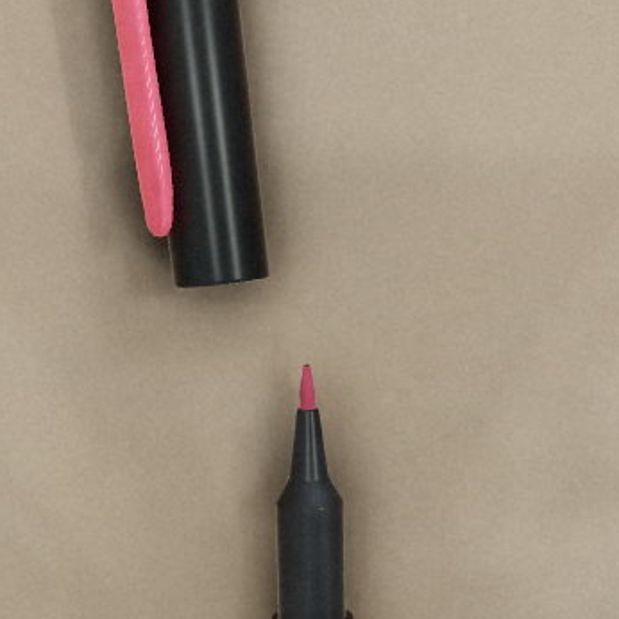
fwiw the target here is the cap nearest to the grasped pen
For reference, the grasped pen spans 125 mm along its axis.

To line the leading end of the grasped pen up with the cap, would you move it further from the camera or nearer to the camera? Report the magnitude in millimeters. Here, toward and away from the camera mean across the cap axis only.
Unclear from this view: somewhere between 12 mm nearer and 2 mm further. I'd look again from closer, or from another side.
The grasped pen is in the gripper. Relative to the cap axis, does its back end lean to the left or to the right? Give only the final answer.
Left
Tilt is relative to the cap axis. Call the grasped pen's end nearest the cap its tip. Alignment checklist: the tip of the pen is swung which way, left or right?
right
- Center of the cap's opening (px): (222, 282)
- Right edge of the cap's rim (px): (262, 277)
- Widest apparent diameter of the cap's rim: 78 px
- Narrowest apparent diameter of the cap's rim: 4 px
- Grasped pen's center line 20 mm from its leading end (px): (310, 530)
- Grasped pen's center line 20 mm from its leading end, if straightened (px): (321, 529)
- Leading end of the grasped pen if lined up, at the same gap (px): (233, 373)
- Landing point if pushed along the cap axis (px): (298, 273)
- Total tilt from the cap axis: 4°
